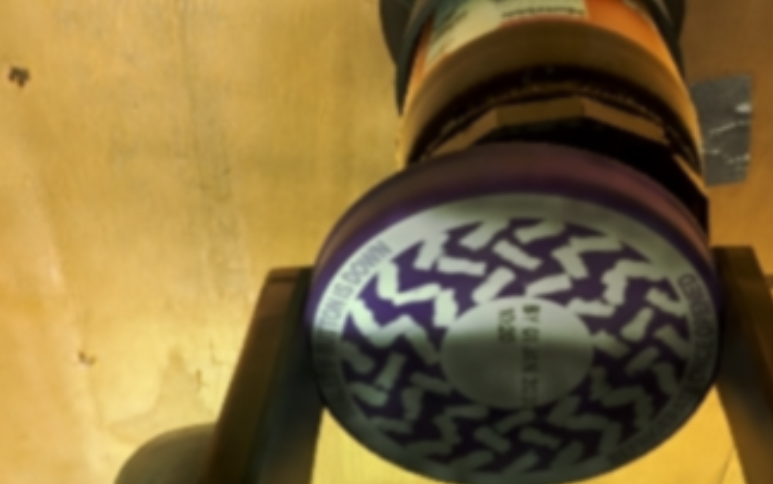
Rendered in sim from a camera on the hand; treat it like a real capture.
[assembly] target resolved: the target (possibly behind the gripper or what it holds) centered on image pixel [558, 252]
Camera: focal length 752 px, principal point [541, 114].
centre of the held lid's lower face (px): [516, 314]
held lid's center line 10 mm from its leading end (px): [517, 361]
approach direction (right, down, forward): [-0.05, -0.46, 0.88]
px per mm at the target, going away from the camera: 4.1
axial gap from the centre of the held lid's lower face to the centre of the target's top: 2.15 cm
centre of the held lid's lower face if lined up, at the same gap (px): [566, 332]
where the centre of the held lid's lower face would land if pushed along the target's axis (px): [514, 236]

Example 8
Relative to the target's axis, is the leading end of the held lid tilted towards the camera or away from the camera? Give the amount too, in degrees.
1° towards

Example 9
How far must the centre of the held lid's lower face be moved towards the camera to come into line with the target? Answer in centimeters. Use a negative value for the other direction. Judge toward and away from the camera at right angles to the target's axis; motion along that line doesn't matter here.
-0.47

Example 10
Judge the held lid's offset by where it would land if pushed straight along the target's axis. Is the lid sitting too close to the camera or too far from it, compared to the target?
Too close
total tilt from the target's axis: 1°
